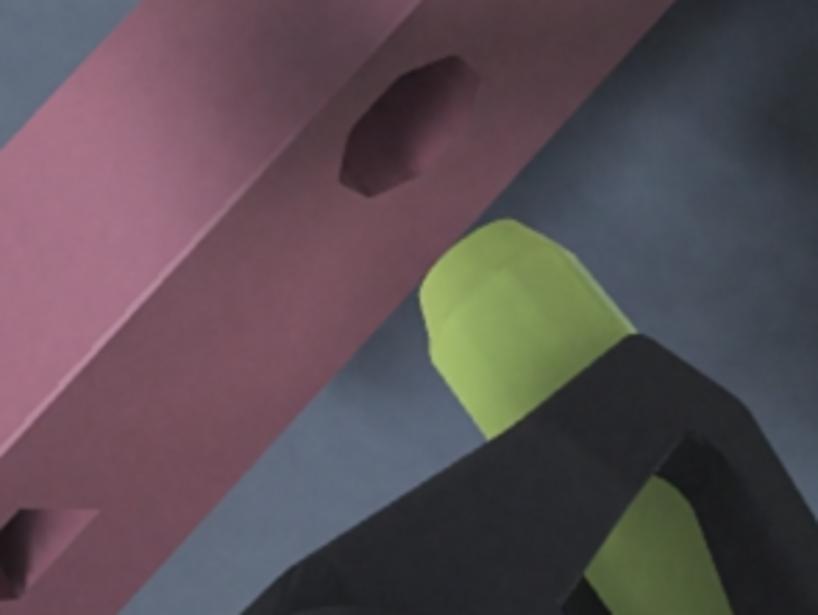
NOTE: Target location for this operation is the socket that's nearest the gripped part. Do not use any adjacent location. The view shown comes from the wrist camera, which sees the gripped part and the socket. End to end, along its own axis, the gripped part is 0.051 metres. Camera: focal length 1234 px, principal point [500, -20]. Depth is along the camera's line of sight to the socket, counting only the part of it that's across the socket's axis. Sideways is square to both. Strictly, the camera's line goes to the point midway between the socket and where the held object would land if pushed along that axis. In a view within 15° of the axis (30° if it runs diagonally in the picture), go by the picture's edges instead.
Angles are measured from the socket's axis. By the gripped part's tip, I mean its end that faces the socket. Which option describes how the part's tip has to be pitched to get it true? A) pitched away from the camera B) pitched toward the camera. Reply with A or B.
A

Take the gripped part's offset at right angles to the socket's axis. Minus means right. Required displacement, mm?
-5.6 mm

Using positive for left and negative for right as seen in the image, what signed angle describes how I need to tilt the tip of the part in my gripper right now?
5°

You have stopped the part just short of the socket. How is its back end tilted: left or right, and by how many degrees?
Left, 5°

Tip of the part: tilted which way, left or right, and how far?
5° to the right

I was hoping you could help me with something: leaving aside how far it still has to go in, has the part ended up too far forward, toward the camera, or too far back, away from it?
back

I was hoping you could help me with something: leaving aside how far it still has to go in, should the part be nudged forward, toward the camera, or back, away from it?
forward

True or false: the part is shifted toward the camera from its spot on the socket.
False
